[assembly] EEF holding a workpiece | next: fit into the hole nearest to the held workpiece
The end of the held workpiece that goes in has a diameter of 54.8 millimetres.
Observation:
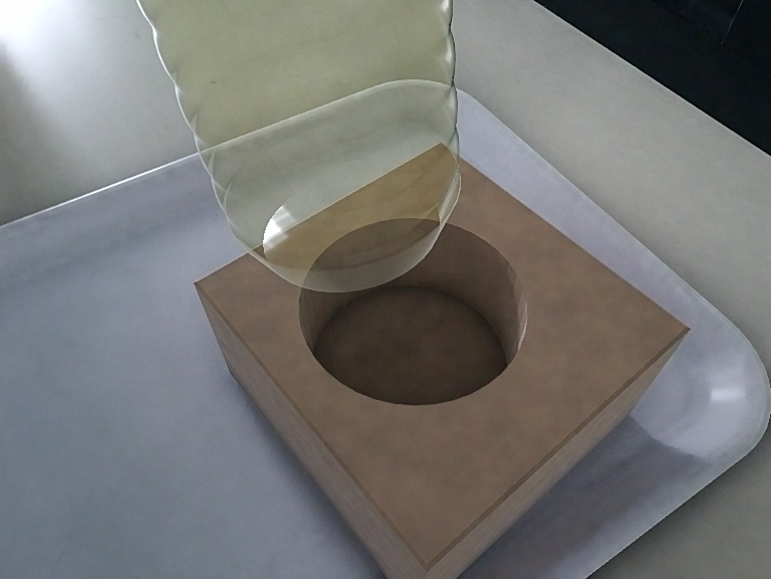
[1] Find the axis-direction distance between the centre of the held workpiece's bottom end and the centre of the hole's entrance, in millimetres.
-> 9.9
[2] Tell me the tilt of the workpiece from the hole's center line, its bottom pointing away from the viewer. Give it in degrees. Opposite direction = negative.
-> -7
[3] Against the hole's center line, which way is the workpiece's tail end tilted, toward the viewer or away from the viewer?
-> Away
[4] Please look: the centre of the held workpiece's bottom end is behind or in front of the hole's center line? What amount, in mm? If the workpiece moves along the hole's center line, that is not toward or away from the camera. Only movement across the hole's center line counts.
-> 15.5 mm behind
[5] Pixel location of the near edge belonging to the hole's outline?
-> [417, 405]
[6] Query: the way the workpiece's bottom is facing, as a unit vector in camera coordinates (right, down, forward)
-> [0.12, 0.68, 0.72]
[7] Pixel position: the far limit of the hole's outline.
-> [409, 218]
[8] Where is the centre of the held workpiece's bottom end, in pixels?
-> [350, 227]
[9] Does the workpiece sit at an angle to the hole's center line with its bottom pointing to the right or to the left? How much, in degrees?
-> 7 deg right
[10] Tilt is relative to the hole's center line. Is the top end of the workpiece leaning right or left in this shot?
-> Left.
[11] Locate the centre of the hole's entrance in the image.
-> [412, 301]
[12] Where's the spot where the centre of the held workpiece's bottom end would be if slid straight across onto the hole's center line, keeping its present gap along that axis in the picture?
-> [414, 276]
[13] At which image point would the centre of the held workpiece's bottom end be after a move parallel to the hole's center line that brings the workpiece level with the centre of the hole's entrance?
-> [352, 253]
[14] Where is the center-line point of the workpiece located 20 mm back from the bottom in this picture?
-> [336, 159]
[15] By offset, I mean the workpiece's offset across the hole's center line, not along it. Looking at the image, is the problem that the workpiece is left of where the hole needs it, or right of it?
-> It's left of it.
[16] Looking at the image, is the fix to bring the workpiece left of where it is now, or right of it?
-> The fix is to bring it right.
